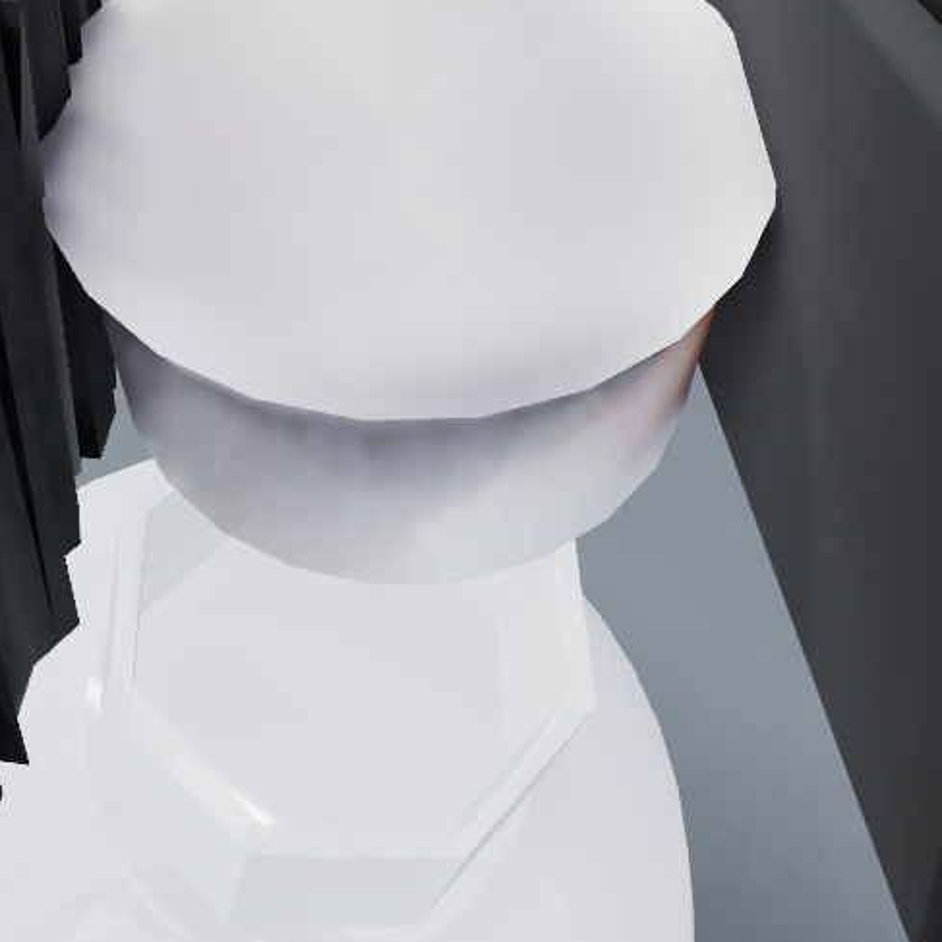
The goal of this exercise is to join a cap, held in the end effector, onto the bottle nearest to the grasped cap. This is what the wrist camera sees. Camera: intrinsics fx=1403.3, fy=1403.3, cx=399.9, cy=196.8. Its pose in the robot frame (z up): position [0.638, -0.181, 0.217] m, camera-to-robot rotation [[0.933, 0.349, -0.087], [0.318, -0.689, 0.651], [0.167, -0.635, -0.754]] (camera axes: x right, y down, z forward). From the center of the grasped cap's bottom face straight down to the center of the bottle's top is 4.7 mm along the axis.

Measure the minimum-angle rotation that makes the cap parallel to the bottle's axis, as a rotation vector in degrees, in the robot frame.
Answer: [-1, 10, 0]

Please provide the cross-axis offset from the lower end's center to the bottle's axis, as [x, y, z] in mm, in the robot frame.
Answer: [2.8, -14.1, 0.0]

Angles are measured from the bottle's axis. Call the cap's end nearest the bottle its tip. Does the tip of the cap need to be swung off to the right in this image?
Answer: No.

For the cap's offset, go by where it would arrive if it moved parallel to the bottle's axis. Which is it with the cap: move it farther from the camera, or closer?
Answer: Move it closer to the camera, 14.3 mm.

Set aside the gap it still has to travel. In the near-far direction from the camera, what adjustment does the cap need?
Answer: Move it nearer the camera.
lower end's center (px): (405, 324)
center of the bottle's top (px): (353, 600)
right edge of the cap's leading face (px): (689, 384)
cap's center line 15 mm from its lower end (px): (406, 134)
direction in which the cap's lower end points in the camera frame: [0.00, 0.67, 0.74]
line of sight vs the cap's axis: 37°
